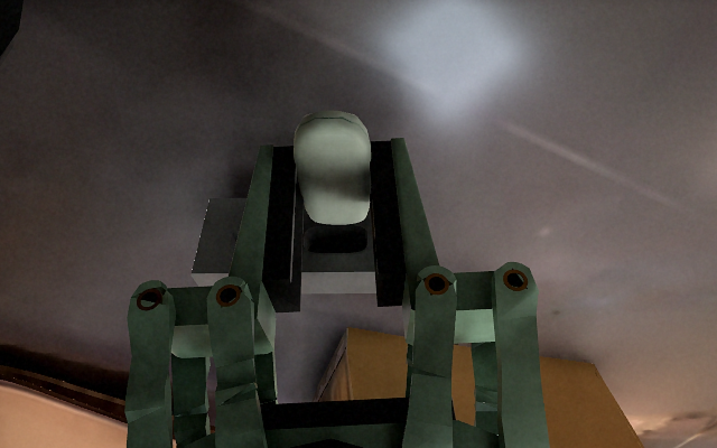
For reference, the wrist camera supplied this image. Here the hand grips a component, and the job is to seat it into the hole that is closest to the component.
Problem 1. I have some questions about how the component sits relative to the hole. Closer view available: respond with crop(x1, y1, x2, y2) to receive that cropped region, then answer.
crop(190, 110, 410, 330)
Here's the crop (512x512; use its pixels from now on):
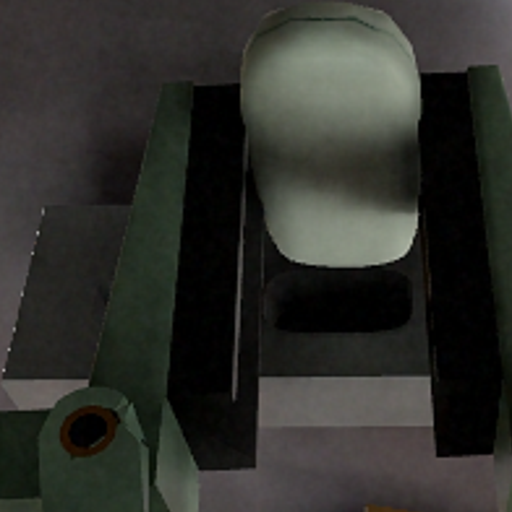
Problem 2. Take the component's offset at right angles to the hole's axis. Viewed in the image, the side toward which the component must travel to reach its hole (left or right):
Left
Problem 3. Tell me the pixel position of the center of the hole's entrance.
(338, 299)
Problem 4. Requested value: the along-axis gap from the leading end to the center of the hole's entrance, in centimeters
0.7 cm
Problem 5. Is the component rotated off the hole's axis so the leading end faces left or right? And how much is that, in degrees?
0 degrees
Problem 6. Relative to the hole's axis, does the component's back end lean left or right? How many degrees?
0 degrees
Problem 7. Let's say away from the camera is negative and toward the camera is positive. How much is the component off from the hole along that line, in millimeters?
-4 mm
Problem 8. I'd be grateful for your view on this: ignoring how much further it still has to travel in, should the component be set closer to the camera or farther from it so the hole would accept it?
closer
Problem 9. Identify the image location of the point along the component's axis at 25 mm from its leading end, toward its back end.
(338, 173)
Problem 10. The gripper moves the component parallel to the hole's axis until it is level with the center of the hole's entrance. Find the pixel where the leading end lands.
(349, 278)
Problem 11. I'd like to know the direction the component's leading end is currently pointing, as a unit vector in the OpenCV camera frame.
[0.01, 0.51, 0.86]
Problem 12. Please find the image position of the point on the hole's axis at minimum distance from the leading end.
(335, 279)
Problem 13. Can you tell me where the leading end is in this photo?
(347, 257)
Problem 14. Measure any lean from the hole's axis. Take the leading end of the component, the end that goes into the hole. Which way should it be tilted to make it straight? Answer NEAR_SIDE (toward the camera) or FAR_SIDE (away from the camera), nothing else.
NEAR_SIDE
